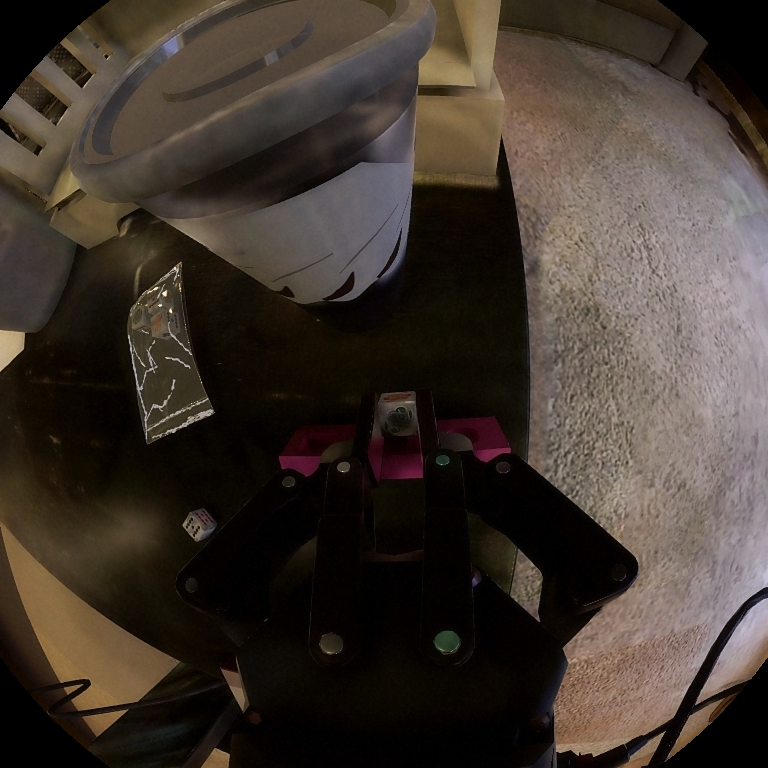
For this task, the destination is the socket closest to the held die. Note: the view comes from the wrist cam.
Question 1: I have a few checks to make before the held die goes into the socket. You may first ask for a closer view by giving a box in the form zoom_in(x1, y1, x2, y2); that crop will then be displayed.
zoom_in(340, 360, 460, 480)
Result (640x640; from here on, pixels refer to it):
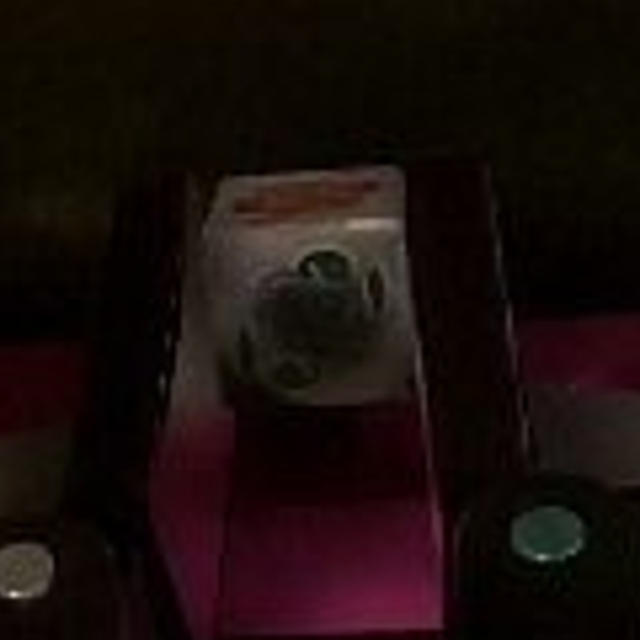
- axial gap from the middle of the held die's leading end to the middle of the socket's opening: 0.8 cm

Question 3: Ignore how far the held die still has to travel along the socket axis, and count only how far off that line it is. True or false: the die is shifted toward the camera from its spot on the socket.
True

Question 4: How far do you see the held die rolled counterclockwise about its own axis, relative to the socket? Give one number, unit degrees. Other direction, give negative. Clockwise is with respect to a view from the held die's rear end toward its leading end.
0
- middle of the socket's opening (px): [261, 425]

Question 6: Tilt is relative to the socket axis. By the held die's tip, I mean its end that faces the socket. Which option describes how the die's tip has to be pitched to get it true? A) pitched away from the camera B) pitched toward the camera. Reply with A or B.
A

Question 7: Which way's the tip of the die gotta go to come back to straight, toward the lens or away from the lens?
Away

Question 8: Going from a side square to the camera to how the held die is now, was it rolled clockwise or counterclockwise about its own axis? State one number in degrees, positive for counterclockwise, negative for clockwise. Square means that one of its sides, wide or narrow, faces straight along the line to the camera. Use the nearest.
-4
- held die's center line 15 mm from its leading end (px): [308, 200]
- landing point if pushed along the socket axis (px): [330, 457]

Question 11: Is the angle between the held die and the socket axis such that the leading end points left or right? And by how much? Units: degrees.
0°
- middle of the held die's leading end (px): [323, 370]
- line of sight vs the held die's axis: 67°
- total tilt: 5°
